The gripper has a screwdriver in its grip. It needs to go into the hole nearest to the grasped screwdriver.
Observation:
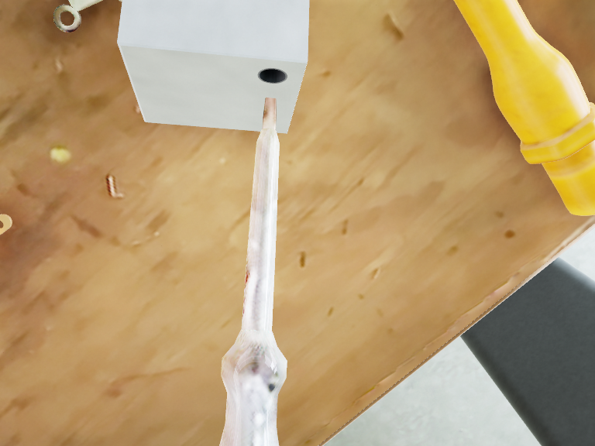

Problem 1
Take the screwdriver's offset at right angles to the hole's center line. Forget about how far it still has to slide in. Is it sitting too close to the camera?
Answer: Yes
